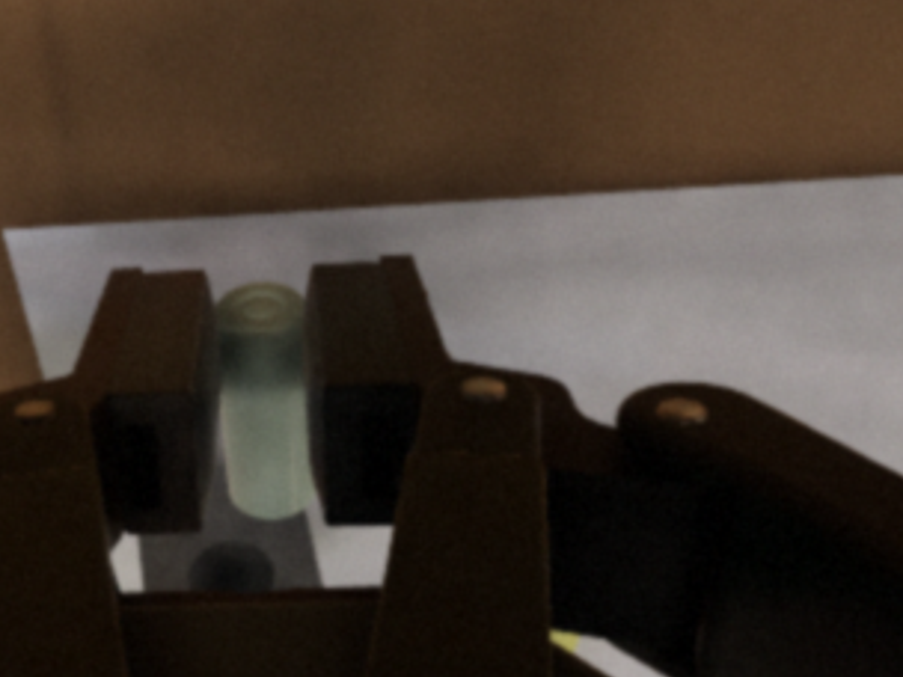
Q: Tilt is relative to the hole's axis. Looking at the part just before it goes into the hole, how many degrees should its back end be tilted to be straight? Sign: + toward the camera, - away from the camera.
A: +7°
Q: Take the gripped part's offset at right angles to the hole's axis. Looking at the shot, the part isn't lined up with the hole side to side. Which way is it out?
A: Right
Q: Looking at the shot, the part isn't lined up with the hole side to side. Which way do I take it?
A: Left
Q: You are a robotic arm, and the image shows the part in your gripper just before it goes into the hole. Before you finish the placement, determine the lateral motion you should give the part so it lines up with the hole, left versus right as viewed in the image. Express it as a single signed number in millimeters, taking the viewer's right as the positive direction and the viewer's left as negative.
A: -9.0 mm
